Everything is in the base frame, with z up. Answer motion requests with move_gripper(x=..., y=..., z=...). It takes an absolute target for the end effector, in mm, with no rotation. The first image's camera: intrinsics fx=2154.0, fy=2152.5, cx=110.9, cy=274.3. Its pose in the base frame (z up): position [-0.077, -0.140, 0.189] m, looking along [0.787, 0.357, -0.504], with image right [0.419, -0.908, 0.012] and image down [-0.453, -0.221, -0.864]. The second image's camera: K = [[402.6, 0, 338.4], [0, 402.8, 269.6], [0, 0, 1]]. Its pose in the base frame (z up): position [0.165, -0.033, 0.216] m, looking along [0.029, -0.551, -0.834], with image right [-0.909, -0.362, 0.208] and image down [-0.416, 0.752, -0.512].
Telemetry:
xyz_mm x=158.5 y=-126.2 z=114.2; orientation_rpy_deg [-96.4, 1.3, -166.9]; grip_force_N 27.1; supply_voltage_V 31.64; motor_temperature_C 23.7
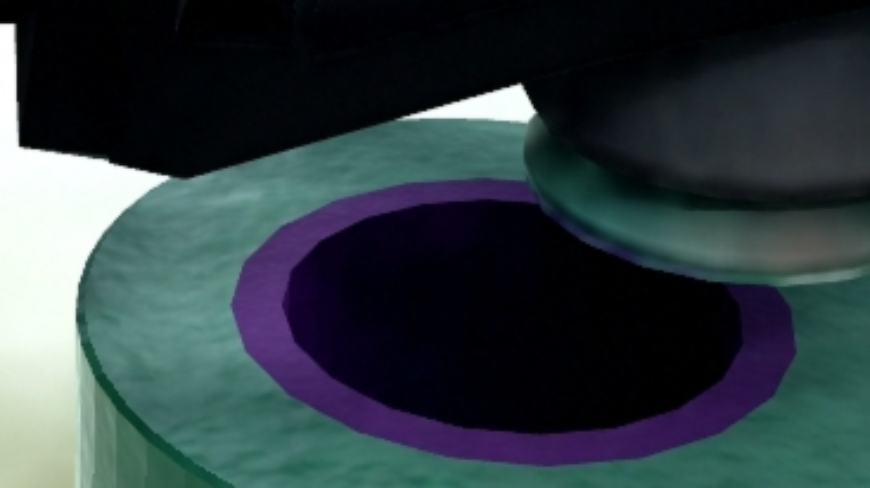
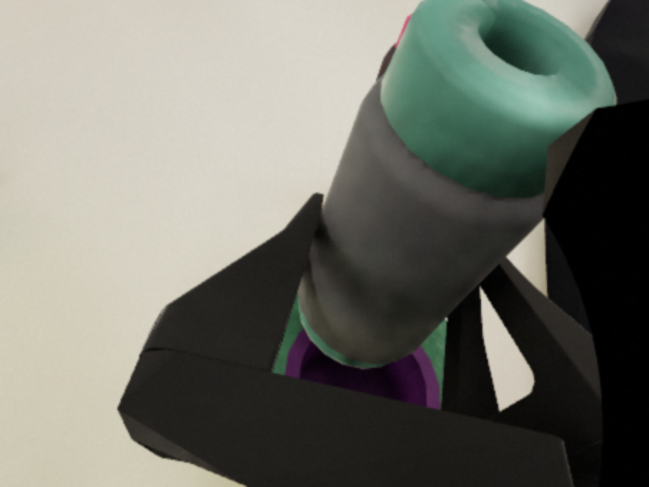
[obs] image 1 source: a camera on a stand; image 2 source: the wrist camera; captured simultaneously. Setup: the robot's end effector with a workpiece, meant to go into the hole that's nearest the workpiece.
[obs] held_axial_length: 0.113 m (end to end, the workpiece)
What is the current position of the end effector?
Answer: x=158.5 y=-126.2 z=114.2

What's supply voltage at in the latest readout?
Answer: 31.64 V
